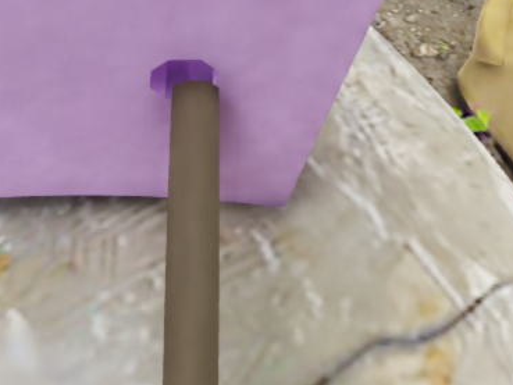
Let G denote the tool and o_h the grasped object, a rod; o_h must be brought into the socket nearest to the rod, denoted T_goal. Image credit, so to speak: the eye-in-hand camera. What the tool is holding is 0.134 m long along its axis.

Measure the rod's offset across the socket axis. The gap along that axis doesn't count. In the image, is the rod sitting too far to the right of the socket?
Yes
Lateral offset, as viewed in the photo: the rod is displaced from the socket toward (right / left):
Right
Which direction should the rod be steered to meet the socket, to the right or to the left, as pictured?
It should be steered to the left.
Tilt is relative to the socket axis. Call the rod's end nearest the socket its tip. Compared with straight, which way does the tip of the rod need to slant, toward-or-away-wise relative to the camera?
Away from the camera
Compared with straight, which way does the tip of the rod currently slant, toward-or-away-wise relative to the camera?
Toward the camera
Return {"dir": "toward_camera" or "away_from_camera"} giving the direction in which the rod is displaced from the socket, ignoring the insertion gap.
{"dir": "away_from_camera"}
